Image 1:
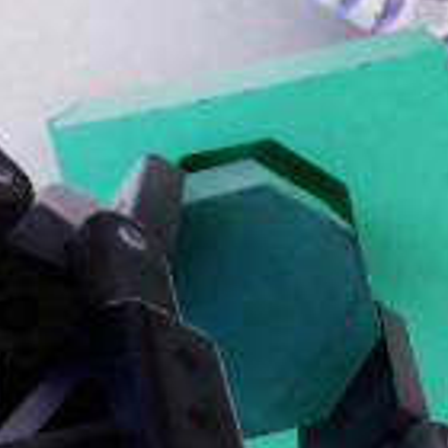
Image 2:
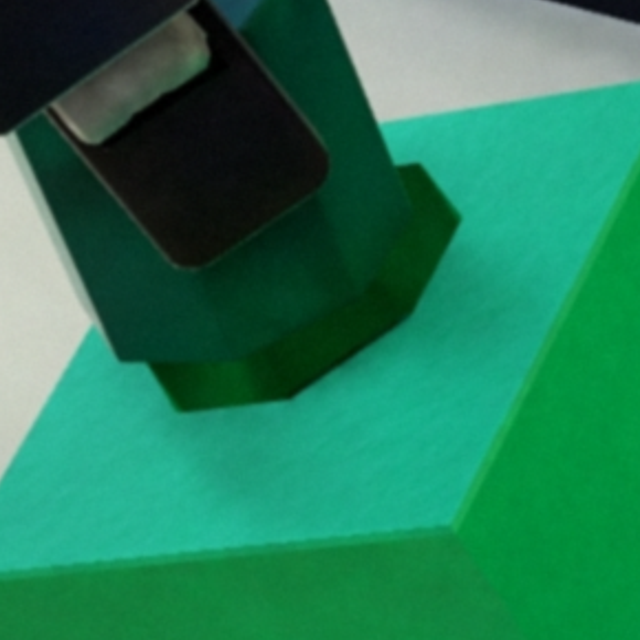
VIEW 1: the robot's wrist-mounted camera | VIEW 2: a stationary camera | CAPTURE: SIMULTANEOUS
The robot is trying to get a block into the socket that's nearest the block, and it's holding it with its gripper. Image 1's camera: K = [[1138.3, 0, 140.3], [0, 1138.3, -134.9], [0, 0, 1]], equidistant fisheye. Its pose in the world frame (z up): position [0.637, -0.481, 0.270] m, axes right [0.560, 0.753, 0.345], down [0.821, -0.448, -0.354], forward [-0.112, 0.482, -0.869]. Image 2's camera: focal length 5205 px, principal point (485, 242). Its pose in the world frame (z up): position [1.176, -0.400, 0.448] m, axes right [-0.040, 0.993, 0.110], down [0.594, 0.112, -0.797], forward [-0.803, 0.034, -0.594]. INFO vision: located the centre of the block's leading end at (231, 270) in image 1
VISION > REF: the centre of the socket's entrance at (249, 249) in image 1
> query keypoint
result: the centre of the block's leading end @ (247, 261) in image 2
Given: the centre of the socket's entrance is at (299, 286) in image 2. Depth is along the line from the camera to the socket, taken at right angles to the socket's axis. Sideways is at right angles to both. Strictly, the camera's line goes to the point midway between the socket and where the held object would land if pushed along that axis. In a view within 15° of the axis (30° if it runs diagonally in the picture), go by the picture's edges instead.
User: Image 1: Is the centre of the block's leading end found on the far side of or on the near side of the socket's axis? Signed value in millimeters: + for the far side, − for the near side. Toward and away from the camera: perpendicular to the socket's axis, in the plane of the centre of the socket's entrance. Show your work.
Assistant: Image 1: leading end at (231, 270), socket at (249, 249)
Image 2: leading end at (247, 261), socket at (299, 286)
Let g be the gap along the axis, d the offset away from image 1's camera, and s the offset to the right in image 1
s ≈ -2.6 mm
In image 1 it looks 4.3 mm out along the axis: 0.3 g + 0.96 d + 0.02 s = 4.3
In image 2 it looks 5.9 mm out along the axis: 0.87 g - 0.2 d - 0.46 s = 5.9
Solving: g = 6.0 mm, d = 2.7 mm
Answer: 2.7

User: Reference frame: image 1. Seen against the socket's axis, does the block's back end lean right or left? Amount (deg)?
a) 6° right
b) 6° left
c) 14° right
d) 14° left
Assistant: a

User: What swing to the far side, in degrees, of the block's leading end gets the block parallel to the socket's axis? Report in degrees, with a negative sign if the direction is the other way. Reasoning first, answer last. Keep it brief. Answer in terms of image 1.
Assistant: If it were straight, the block would be seen about 18° from end-on
It's seen about 11° from end-on
Its back end leans 18 - 11 = 7° to the near side, so its leading end points to the far side
Answer: -7
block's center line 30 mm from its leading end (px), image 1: (241, 305)
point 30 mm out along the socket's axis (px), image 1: (240, 302)
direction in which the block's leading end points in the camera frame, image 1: [0.02, 0.16, 0.99]
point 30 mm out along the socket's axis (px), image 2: (173, 100)
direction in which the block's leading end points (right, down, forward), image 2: [0.31, 0.79, 0.52]
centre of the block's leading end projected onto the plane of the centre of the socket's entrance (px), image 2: (272, 298)
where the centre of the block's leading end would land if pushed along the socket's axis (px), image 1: (233, 260)

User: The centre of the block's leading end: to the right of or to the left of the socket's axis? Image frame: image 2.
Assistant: left

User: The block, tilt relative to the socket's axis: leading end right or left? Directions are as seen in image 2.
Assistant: left
